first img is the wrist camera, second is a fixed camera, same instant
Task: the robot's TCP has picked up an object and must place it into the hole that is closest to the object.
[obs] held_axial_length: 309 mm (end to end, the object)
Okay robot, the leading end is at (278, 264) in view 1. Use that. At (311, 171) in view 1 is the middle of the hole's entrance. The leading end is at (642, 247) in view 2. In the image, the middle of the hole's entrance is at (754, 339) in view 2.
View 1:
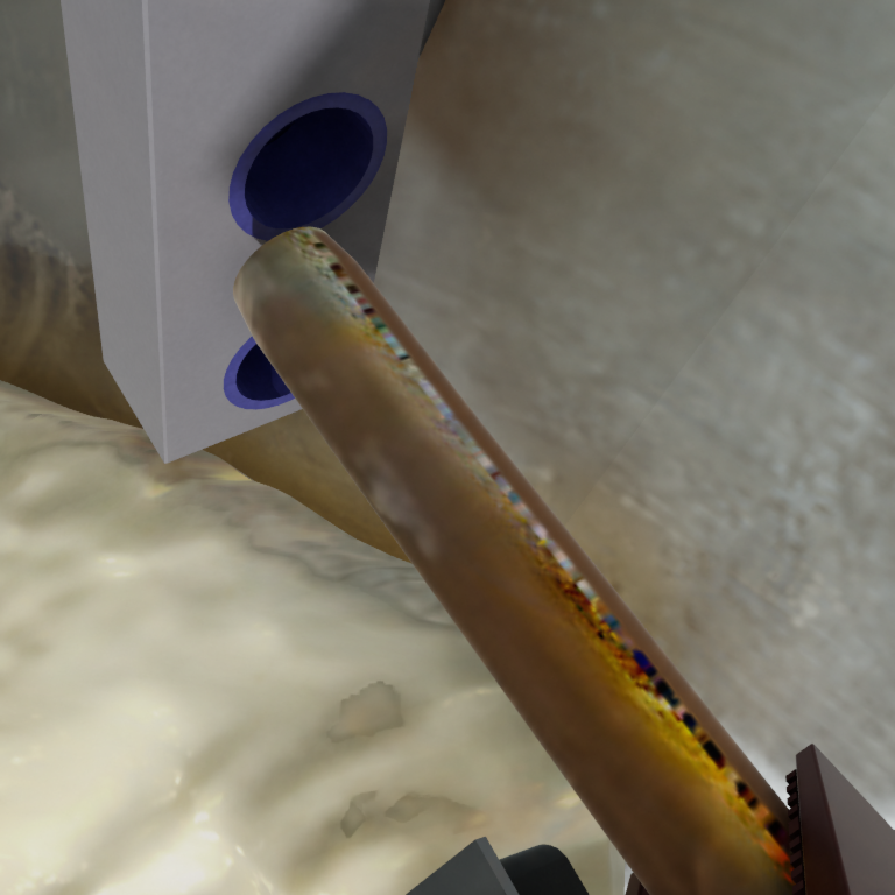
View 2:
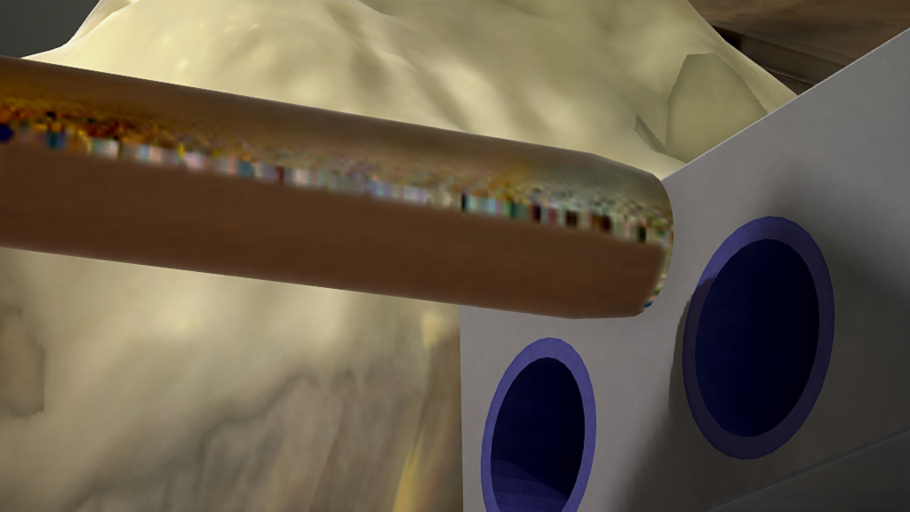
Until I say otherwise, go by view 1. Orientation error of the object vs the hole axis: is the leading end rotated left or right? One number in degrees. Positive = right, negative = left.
-1
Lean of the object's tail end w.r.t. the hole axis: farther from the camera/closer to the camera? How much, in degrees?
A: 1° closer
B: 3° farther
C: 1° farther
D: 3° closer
B
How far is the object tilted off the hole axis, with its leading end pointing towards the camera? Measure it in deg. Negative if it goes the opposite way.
3
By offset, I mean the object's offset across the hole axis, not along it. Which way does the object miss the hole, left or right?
left
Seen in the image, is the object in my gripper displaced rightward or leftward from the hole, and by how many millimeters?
Leftward, 18.0 mm
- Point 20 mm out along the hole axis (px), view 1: (357, 230)
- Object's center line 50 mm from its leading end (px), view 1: (409, 435)
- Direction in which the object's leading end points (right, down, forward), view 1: [-0.58, -0.75, 0.33]
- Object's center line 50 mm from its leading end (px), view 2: (368, 209)
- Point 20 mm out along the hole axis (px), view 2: (652, 319)
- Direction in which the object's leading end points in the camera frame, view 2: [0.88, 0.12, 0.46]
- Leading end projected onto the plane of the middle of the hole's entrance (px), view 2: (718, 262)
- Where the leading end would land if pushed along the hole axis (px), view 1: (245, 217)
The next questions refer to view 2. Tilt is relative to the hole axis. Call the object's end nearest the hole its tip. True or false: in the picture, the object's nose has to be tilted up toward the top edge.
False
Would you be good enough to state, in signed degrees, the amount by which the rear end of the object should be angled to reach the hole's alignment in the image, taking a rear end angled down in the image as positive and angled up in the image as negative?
-3°
